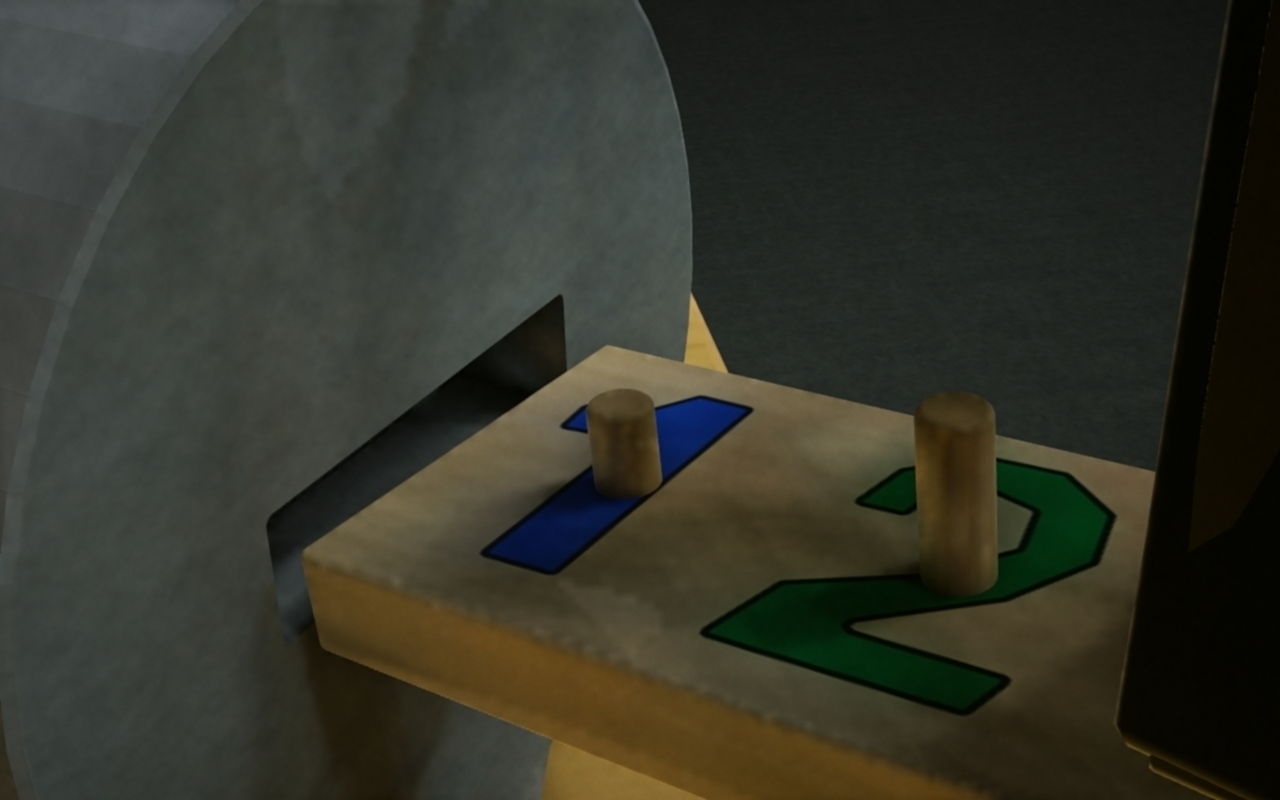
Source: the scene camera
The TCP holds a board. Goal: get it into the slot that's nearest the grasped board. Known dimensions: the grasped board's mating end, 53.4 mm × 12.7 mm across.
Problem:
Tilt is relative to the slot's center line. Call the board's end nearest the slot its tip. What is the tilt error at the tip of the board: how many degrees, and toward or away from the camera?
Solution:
8° away from the camera
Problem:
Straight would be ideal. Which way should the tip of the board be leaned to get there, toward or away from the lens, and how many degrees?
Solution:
Toward the lens, 8°
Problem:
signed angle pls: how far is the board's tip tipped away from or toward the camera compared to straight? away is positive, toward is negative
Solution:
+8°
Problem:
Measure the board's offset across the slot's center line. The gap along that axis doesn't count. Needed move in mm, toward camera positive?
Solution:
1 mm
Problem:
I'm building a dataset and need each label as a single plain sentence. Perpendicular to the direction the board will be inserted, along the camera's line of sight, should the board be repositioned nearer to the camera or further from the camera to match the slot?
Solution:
It should be repositioned nearer to the camera.
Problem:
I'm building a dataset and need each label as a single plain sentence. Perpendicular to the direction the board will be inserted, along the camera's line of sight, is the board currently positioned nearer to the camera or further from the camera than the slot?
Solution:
It is positioned further from the camera.
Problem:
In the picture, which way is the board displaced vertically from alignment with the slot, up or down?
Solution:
Down
